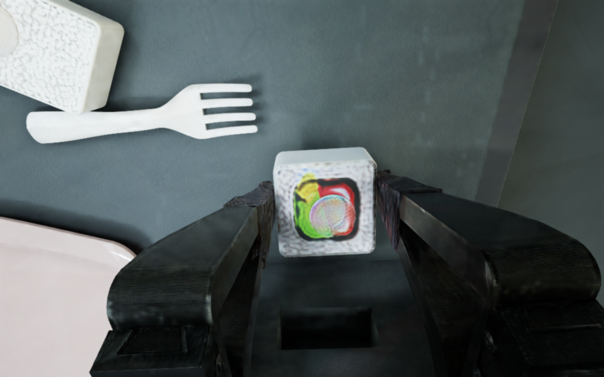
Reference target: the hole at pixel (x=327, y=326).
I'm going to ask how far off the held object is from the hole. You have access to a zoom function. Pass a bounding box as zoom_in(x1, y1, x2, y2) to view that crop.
zoom_in(150, 40, 450, 340)
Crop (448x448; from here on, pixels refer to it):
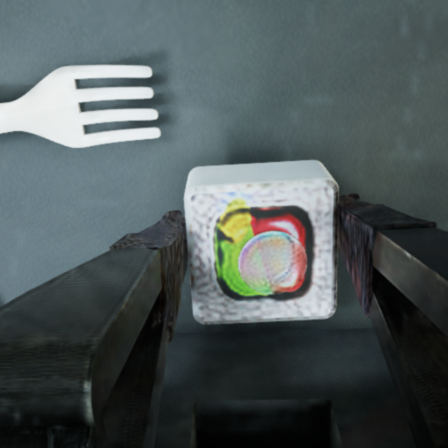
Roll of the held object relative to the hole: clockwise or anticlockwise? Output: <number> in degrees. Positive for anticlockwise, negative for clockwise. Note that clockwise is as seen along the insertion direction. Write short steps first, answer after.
Across its leading end, its midline runs from [197, 309] to [328, 303]
Matched to the hole, that would run from [197, 308] to [328, 303]
So it's rolled about 1° anticlockwise
So: 1
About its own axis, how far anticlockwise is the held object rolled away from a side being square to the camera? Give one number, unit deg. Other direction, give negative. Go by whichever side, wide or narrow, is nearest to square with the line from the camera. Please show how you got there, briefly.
Across its leading end, its midline runs from [197, 309] to [328, 303]
Square to the camera, that would run from [197, 307] to [328, 304]
So it's rolled about 3° anticlockwise
So: 3
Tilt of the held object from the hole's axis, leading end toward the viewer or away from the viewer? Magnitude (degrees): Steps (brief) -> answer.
If it were straight, the held object would be seen about 61° from end-on
It's seen about 64° from end-on
Its rear end leans 64 - 61 = 3° away from the viewer, so its leading end points toward the viewer
So: 3 degrees toward
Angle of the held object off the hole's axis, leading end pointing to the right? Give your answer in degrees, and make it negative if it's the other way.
1
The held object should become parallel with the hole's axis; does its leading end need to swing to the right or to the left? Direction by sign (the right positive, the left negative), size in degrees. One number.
-1
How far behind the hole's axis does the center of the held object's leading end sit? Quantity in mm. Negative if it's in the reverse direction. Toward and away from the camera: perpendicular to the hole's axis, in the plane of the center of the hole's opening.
18.2
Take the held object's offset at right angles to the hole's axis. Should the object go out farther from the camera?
No
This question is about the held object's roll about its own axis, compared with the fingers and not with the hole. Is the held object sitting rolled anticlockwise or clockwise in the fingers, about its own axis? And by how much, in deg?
1 degree anticlockwise
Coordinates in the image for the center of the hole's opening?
[264, 428]
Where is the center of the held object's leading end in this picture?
[262, 306]
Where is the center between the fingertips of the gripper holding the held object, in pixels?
[259, 215]
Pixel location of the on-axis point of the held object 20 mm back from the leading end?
[260, 238]
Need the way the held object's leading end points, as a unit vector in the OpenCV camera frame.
[0.04, 0.95, 0.31]
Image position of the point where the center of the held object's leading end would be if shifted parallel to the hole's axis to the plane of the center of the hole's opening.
[263, 385]
